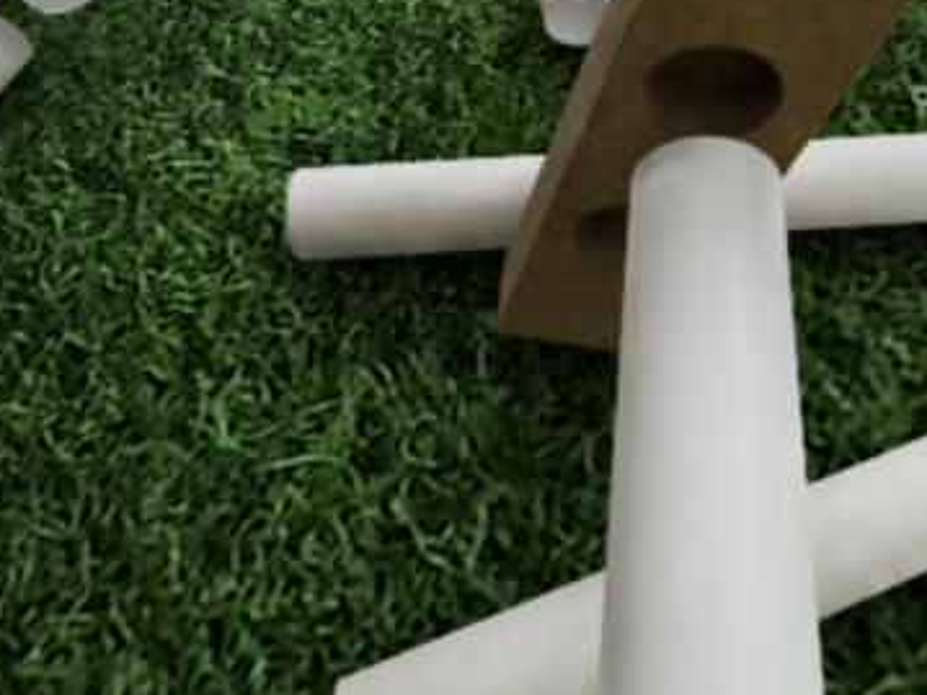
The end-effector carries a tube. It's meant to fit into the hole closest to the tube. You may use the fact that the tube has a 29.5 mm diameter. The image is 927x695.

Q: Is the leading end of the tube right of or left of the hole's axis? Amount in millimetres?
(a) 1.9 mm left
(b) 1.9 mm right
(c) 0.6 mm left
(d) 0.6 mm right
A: a
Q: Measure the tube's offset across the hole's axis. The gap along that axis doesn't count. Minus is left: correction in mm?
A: 1.9 mm
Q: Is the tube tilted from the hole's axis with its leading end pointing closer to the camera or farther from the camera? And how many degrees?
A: farther, 5 degrees
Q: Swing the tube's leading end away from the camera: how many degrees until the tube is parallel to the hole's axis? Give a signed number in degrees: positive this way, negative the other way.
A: -5
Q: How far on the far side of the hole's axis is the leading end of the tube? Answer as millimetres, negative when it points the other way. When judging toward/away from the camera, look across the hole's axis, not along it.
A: 0.1
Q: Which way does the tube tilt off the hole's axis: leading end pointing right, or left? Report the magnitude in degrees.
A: right, 1 degree
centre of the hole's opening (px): (712, 95)
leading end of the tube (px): (706, 186)
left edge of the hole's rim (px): (640, 97)
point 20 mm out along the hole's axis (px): (715, 170)
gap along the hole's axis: 23.8 mm
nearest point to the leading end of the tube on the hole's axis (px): (716, 186)
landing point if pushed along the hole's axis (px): (703, 96)
